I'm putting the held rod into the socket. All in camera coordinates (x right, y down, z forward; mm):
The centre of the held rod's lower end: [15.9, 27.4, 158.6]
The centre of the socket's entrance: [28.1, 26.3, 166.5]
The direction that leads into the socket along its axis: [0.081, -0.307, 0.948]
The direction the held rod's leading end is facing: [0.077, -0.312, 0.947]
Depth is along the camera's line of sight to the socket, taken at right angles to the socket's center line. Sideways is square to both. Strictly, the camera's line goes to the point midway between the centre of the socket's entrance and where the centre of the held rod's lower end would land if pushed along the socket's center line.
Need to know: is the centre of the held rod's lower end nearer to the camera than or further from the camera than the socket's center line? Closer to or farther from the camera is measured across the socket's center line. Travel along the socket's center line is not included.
nearer
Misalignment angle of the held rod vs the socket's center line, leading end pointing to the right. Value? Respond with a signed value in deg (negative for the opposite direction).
0
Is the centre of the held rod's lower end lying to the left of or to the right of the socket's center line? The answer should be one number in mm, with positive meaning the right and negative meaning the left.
-11.3
